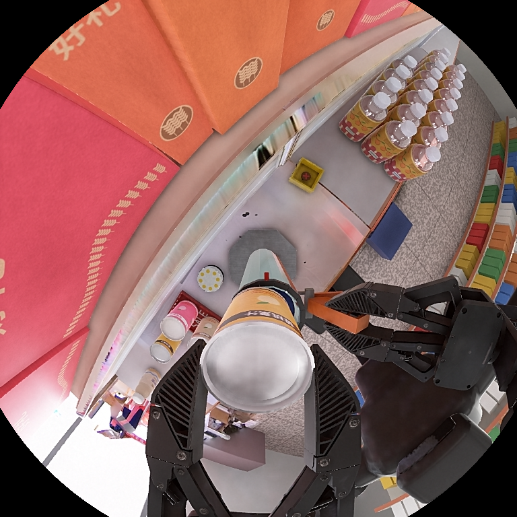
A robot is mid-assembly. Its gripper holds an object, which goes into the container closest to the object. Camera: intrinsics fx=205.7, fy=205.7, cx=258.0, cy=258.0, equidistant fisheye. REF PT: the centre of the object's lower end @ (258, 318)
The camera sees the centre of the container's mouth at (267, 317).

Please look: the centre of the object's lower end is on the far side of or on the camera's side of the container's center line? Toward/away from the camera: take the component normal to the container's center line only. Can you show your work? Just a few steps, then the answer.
Leading end at (258, 318), container at (267, 317)
Gap along the axis ≈ 8.8 mm
Pushed straight in, it lands at (258, 314)
Its miss has a component of 3.9 px towards the camera
Scale that way ≈ 0.9 px/mm
Offset = 3.9 / 0.9 = 4.3 mm
=> camera's side
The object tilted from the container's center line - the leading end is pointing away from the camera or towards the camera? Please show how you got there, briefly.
Leading end at (258, 318)
50 mm back along its center line: (258, 340)
If it were straight, that would be at (258, 347)
The difference has a component of 6.8 px towards the camera
At about 1.13 px/mm, that's 6.8 / 1.13 = 6.0 mm
Its tail end leans asin(6.0 / 50) = 7° that way, so its leading end points away from the camera
=> away
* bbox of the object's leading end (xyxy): [226, 286, 290, 346]
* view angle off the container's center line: 26 deg
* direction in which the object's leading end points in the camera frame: [0.01, -0.05, 1.00]
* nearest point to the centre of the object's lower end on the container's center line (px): (267, 321)
